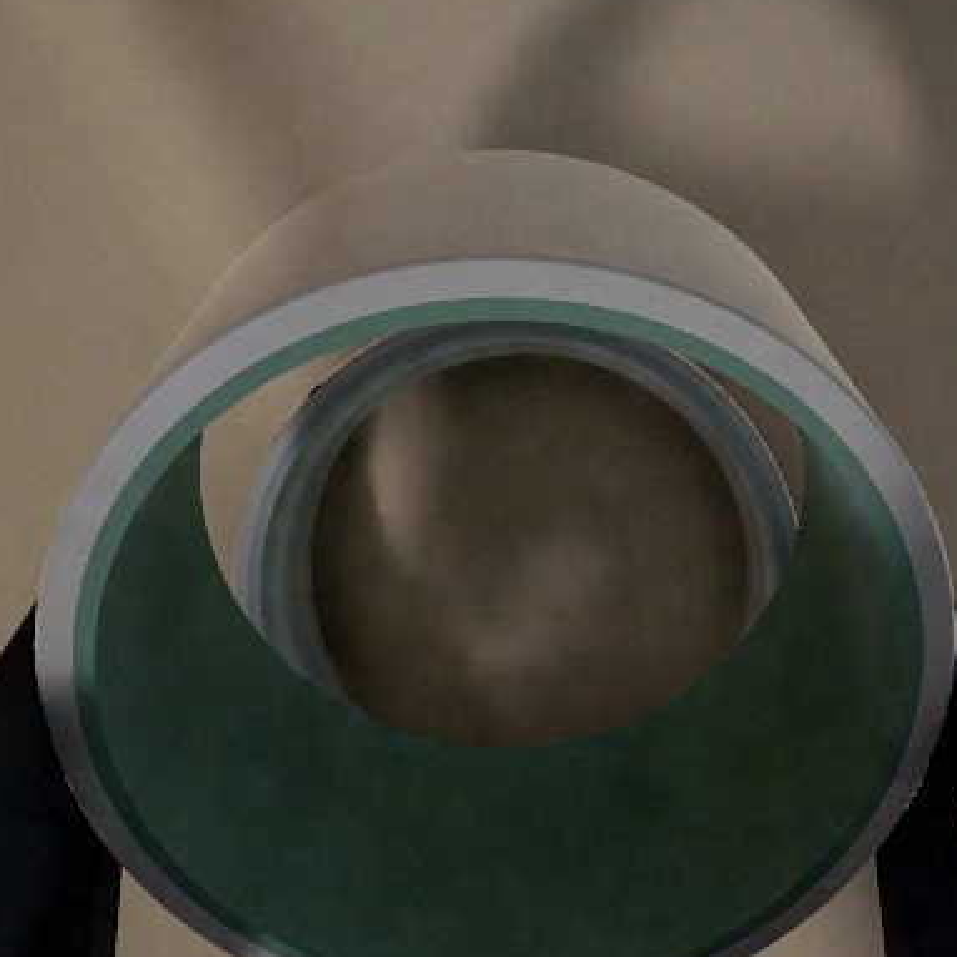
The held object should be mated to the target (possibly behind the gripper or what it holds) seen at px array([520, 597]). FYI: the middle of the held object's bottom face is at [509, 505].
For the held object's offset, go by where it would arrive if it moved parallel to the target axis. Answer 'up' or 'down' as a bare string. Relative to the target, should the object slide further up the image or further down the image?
down

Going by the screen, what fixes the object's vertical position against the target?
Bring it lower

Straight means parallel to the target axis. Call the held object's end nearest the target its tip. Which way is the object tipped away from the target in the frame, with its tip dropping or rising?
rising

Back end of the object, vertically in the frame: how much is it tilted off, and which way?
23°, down

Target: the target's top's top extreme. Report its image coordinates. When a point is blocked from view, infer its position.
[517, 301]

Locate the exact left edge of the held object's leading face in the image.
[161, 514]

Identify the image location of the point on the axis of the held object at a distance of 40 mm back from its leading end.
[512, 676]

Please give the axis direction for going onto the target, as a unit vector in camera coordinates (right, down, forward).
[-0.03, -0.12, 0.99]

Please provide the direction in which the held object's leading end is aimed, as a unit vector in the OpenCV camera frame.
[-0.09, -0.50, 0.86]

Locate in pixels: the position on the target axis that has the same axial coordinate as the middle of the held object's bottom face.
[510, 616]

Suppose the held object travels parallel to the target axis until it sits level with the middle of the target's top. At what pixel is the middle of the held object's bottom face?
[519, 499]

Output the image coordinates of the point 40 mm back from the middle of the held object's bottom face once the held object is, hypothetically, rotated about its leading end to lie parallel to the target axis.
[481, 521]
